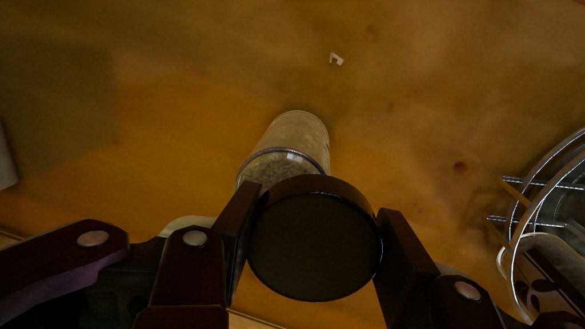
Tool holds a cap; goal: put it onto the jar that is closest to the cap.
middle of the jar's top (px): [278, 206]
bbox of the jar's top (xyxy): [230, 161, 327, 245]
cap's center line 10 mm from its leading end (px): [312, 248]
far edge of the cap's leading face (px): [302, 275]
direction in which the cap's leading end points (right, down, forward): [0.06, -0.40, 0.91]
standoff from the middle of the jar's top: 14.0 mm
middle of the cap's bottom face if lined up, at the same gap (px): [271, 226]
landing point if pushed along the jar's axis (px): [314, 208]

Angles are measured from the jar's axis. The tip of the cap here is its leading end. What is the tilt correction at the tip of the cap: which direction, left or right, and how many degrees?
Right, 2.7°

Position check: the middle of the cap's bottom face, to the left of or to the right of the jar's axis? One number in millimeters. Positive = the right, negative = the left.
14.6

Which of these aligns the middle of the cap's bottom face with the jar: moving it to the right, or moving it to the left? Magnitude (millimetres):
14.6 mm left
